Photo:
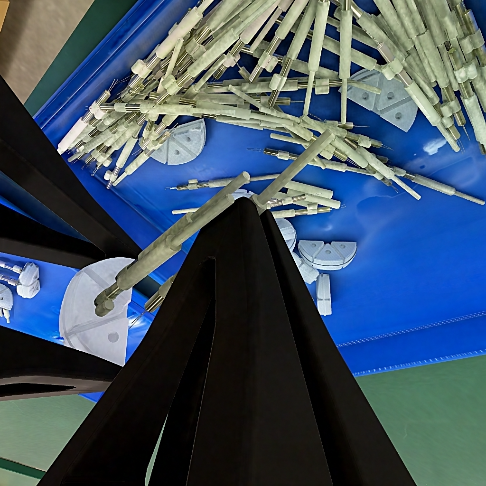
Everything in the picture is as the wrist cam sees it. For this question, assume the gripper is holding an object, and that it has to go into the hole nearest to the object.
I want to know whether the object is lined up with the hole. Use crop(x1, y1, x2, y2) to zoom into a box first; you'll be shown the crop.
crop(80, 260, 180, 360)
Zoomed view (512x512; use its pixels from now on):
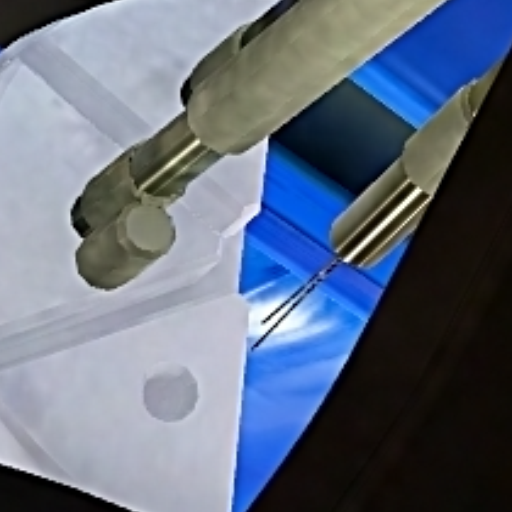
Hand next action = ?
Swing the object's tail end 7.9° down in the image and 6.4° towards the camera, pivoting on its leading end. Move the object 2.6 mm towards the camera. Then guide it straight in.
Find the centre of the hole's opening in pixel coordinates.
(166, 392)
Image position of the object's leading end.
(257, 336)
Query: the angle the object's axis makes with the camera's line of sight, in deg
39.8
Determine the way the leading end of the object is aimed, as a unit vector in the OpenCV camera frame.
[-0.65, 0.59, 0.49]
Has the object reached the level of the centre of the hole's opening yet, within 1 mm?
no
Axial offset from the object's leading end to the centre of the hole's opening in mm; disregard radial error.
7.2 mm
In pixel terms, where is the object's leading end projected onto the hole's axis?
(223, 357)
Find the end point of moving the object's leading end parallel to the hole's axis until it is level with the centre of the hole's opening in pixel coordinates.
(200, 371)
